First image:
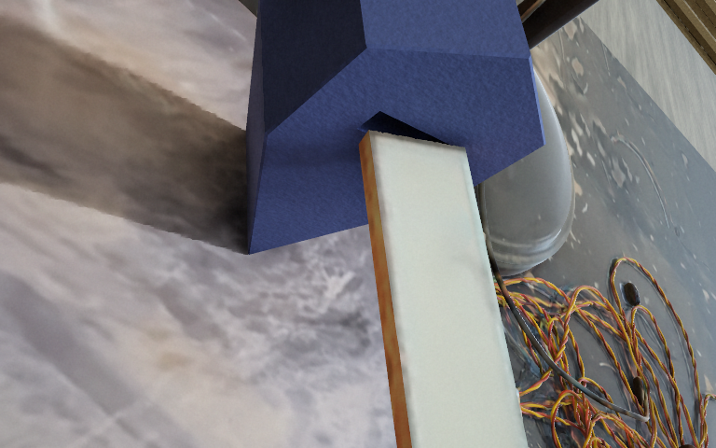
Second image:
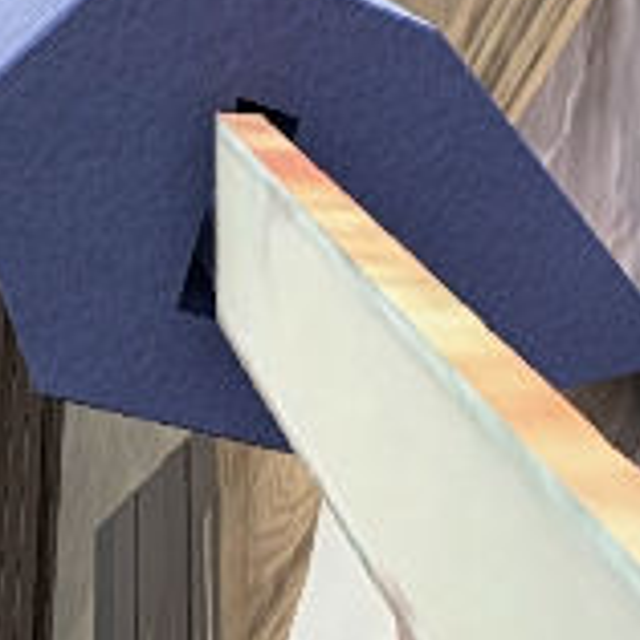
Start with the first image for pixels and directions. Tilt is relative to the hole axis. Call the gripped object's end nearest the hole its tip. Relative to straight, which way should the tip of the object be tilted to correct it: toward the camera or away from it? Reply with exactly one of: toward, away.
away
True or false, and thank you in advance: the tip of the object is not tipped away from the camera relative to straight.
True
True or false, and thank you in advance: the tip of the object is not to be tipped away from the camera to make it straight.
False
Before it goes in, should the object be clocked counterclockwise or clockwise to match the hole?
clockwise
